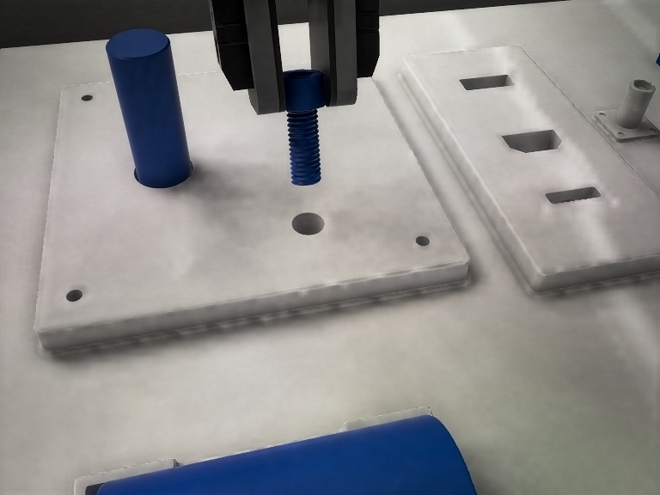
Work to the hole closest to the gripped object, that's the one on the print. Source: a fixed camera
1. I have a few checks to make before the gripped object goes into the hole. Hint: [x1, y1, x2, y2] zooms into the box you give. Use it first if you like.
[160, 80, 400, 320]
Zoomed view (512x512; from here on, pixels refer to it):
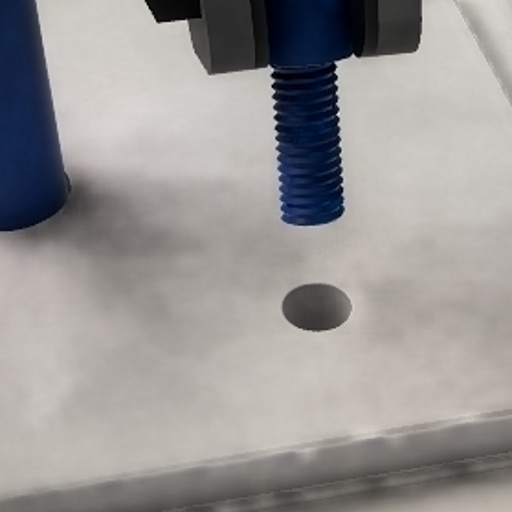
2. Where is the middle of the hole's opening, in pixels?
(317, 306)
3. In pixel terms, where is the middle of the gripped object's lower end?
(313, 215)
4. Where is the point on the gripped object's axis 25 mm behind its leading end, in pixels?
(300, 14)
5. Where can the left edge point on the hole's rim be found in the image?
(282, 306)
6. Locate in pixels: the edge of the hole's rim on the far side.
(317, 283)
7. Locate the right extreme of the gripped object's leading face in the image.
(345, 213)
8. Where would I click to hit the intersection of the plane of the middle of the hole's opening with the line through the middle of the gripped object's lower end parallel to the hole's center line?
(313, 284)
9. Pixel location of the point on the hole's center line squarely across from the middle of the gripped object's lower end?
(317, 237)
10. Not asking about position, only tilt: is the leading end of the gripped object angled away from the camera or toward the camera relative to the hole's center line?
toward
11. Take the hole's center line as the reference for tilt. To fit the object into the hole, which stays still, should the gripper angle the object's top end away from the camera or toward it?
Angle the top end 20 degrees toward the camera.
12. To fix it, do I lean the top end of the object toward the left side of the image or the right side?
Right side
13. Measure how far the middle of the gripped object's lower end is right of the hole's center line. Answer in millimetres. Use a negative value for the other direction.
-1
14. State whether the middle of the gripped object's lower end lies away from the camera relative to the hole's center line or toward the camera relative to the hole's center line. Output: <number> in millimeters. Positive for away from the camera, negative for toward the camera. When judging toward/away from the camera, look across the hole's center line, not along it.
4
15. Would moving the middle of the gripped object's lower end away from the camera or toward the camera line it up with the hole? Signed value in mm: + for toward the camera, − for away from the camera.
4
